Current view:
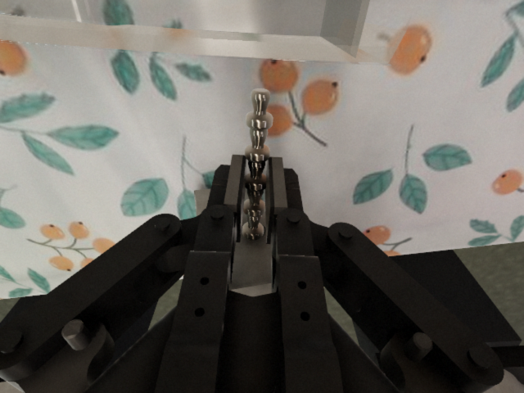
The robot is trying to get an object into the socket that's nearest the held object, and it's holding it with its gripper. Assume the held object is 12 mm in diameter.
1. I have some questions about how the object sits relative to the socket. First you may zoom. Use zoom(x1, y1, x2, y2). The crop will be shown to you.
zoom(190, 150, 310, 270)
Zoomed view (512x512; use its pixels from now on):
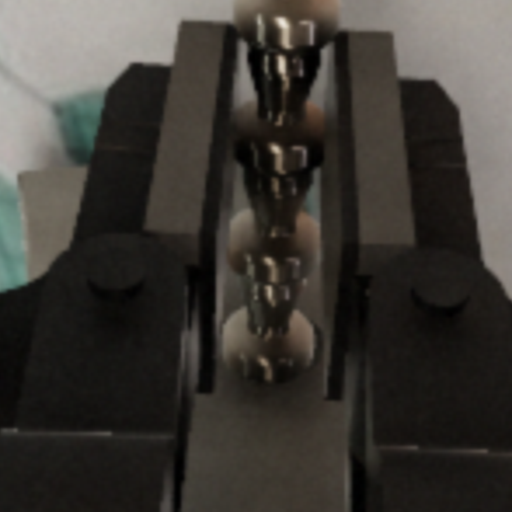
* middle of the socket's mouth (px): (272, 342)
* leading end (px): (267, 359)
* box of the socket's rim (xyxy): [218, 309, 326, 378]
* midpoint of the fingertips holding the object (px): (281, 129)
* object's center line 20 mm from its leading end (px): (274, 235)
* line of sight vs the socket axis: 51°
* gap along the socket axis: 1 mm
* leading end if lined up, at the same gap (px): (272, 334)
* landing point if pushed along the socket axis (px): (266, 368)
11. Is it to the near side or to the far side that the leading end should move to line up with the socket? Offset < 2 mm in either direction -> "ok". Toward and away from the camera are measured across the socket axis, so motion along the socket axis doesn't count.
far side
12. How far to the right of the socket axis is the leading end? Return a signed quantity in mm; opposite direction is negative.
-1
